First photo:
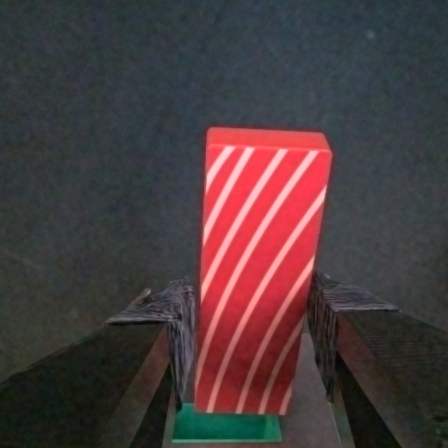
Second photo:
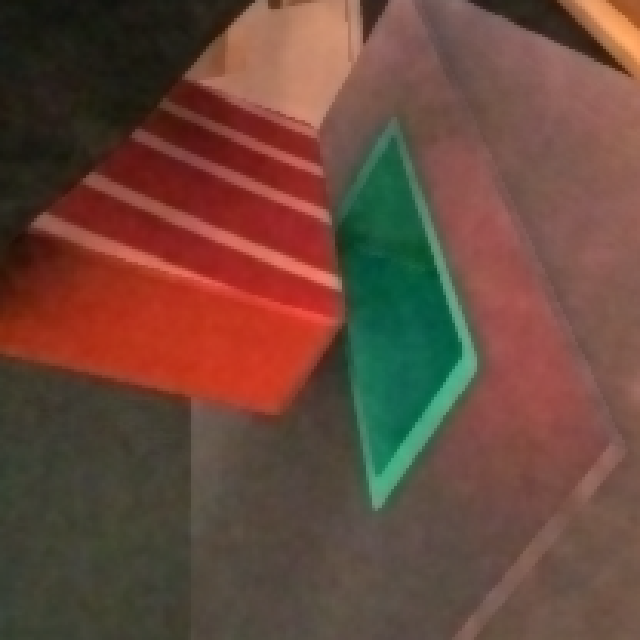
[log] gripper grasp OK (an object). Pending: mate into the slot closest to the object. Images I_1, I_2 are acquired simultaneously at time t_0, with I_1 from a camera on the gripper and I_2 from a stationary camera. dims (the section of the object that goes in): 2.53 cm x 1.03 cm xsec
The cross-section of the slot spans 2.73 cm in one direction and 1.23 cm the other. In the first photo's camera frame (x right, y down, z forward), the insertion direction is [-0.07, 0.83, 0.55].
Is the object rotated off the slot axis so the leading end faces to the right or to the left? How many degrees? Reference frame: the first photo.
0 deg
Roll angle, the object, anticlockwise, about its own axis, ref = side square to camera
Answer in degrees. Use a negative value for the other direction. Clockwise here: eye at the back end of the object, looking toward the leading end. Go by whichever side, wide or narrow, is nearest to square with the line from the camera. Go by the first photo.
7
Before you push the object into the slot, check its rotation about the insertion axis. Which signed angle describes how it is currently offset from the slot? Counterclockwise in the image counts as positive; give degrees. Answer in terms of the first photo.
-2°
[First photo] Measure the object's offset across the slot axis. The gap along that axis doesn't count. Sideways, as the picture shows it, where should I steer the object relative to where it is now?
Further left
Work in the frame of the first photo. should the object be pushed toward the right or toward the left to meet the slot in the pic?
toward the left
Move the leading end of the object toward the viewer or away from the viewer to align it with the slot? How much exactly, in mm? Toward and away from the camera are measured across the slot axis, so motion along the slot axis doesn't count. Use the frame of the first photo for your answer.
toward, 4 mm
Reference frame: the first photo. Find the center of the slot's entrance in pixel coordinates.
(222, 422)
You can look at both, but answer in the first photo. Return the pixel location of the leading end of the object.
(240, 400)
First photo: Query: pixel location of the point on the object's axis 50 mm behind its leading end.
(257, 243)
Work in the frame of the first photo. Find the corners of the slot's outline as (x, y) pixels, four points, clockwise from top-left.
(172, 405), (268, 405), (274, 439), (171, 439)
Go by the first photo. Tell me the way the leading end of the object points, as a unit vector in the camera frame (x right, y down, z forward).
[-0.06, 0.83, 0.56]
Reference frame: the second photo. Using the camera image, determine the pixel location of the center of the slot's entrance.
(386, 287)
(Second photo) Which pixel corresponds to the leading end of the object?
(304, 258)
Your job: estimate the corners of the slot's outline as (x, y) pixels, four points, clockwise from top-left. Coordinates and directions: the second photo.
(393, 134), (464, 353), (376, 480), (330, 240)
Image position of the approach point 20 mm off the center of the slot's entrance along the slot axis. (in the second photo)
(132, 211)
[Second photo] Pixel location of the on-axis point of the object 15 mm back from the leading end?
(121, 202)
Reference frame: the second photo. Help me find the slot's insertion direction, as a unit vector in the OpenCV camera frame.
[0.84, 0.32, 0.43]
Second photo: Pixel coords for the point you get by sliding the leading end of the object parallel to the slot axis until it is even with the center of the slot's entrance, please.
(359, 275)
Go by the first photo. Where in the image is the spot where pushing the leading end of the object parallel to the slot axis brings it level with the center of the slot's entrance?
(239, 413)
